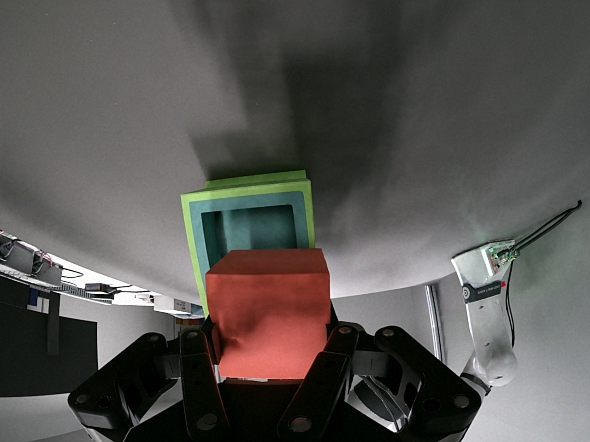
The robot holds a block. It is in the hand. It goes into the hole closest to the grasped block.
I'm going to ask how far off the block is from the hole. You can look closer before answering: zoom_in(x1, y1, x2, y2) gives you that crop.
zoom_in(150, 150, 400, 400)
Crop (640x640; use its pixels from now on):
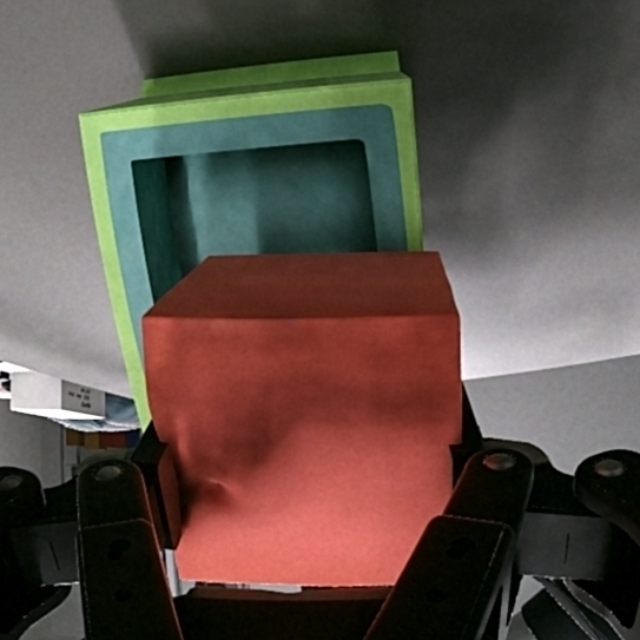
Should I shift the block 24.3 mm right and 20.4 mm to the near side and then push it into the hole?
Not yet. That move goes the wrong way. Tilt the block's back end 5° to the far side, pivoting on its leading end. Turn it 3° counterclockwise, as seen from its back end. Move the block 24.3 mm left and 20.4 mm to the near side. Then guide it straight in.
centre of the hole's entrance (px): (259, 271)
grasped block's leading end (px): (328, 369)
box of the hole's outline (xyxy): [128, 137, 388, 385]
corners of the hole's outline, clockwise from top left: (128, 160), (367, 137), (388, 373), (170, 385)
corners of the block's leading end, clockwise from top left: (206, 254), (442, 248), (442, 466), (229, 470)
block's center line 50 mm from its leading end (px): (317, 464)
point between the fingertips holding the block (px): (322, 418)
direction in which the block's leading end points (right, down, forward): [-0.01, -0.12, 0.99]
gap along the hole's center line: 5.5 mm
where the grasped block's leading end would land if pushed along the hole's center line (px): (329, 360)
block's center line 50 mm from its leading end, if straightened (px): (317, 481)
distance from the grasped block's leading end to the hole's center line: 31.7 mm
